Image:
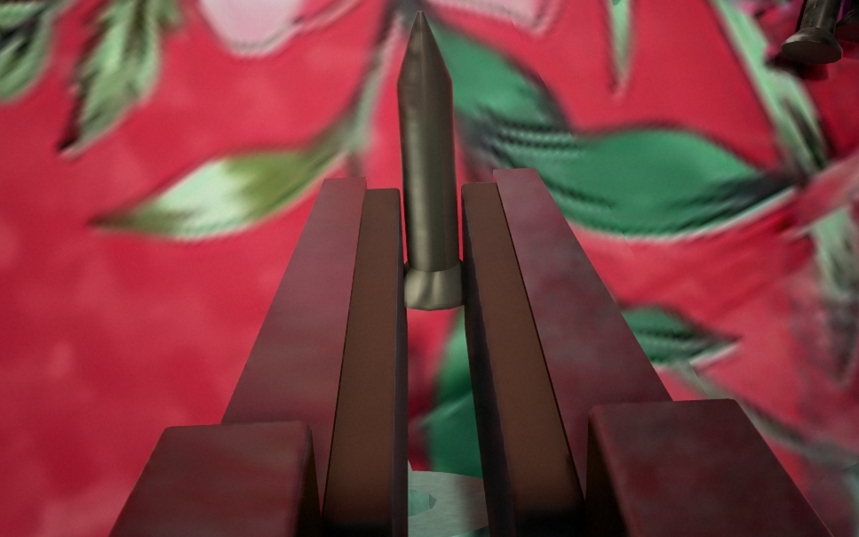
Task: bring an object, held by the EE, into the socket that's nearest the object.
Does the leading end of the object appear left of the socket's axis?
No

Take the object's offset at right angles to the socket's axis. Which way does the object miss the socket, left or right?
right

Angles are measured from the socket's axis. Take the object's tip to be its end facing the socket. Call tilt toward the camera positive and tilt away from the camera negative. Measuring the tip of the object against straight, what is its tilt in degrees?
-25°

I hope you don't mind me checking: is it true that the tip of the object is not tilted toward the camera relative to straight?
Yes

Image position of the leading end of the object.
[435, 289]

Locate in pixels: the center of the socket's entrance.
[372, 503]

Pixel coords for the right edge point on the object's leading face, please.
[481, 286]

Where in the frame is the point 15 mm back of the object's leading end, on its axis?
[426, 125]

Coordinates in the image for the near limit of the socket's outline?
[370, 522]

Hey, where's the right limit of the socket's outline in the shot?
[437, 500]

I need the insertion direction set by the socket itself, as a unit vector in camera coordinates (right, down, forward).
[0.05, 1.00, 0.01]

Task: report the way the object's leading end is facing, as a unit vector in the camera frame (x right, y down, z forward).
[0.06, 0.90, 0.42]

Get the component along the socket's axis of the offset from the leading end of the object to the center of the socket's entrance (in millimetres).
18.8

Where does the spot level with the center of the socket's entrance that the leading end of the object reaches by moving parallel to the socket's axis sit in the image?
[444, 500]
